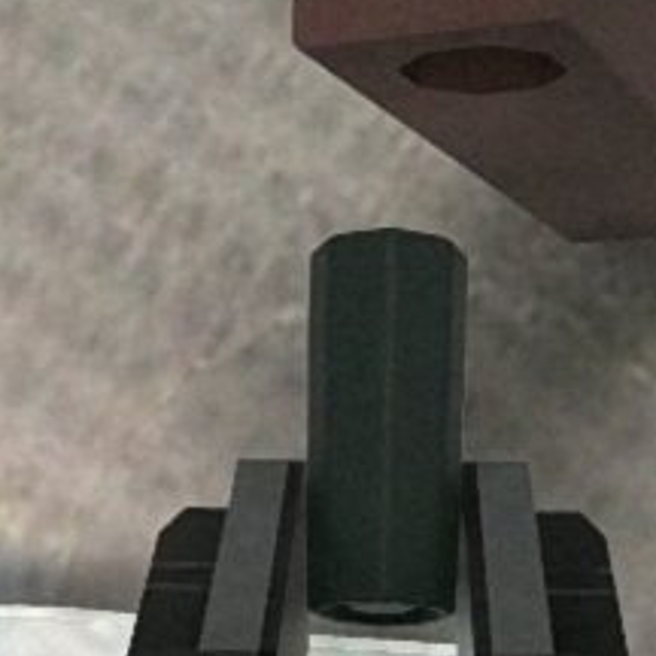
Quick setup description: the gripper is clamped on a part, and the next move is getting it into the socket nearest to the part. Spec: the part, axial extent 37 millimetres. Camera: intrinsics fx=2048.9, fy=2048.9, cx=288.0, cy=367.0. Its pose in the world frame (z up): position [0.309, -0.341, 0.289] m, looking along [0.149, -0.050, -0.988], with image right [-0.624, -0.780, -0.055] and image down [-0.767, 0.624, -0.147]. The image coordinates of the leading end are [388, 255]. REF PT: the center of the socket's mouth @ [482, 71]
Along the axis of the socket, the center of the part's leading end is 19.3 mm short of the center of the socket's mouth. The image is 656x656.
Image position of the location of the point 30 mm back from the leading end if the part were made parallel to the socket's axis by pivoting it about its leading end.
[385, 553]

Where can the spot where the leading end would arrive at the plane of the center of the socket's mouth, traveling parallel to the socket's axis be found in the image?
[391, 70]

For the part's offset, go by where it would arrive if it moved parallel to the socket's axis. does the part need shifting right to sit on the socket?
yes

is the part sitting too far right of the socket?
no

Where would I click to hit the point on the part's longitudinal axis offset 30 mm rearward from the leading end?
[383, 546]

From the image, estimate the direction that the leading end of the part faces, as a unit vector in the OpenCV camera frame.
[0.03, -0.95, 0.30]

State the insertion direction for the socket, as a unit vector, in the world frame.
[0.77, -0.64, 0.00]

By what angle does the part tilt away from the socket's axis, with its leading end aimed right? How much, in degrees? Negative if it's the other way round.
0

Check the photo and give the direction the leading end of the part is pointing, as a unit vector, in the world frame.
[0.75, -0.64, -0.16]

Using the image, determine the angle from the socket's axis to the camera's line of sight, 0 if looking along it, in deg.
73°

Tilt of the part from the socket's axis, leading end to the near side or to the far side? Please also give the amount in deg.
Far side, 9°

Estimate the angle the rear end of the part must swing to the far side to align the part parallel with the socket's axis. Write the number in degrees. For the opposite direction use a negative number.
9

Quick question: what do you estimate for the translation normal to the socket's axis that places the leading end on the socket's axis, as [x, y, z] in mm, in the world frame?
[-6.0, -7.2, -0.3]
